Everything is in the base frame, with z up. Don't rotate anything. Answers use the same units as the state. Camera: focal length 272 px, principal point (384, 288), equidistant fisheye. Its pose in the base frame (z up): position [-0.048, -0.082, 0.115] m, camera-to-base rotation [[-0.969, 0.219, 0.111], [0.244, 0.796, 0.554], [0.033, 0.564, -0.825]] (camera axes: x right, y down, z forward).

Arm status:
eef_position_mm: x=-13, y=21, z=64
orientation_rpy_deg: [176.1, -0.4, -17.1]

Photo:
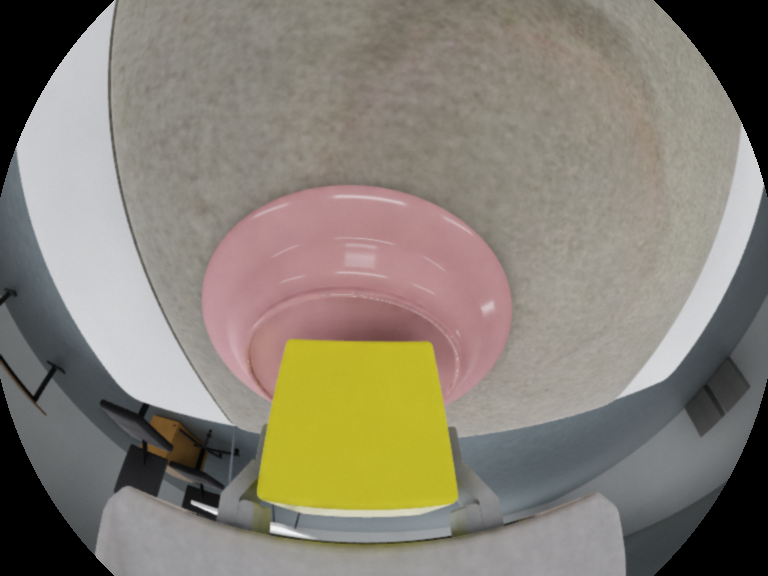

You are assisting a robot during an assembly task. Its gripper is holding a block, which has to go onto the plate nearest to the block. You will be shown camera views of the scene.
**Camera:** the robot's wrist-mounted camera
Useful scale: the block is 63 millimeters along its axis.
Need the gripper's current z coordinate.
64
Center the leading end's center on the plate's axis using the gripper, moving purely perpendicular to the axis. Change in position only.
x=11, y=17, z=0
